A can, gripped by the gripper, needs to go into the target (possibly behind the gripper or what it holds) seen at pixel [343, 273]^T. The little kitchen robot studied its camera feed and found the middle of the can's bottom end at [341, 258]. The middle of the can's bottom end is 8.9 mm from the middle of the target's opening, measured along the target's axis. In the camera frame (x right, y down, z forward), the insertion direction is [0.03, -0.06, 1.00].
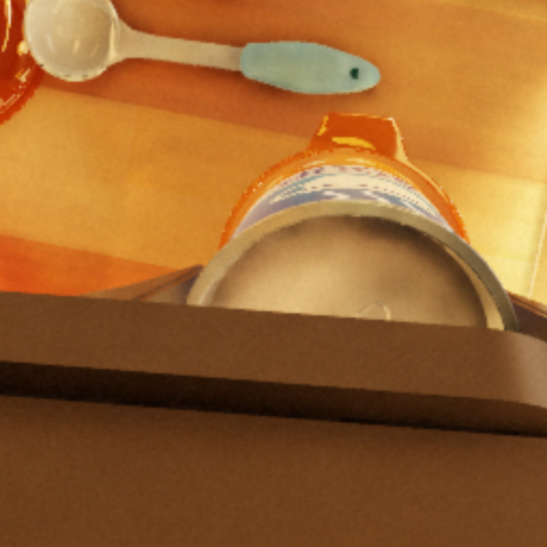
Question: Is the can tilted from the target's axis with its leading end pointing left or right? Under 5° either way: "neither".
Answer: neither
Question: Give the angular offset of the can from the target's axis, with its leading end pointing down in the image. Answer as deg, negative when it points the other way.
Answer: -11.7
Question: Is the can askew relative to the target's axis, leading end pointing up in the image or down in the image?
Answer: up
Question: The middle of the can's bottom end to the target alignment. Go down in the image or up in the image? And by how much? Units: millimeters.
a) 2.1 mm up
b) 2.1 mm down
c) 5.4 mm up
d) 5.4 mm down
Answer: d
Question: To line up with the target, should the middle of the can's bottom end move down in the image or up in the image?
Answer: down
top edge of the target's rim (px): [344, 149]
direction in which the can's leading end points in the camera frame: [0.04, -0.27, 0.96]
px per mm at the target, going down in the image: 3.0
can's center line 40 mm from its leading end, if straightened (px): [345, 271]
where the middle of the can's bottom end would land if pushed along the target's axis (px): [340, 256]
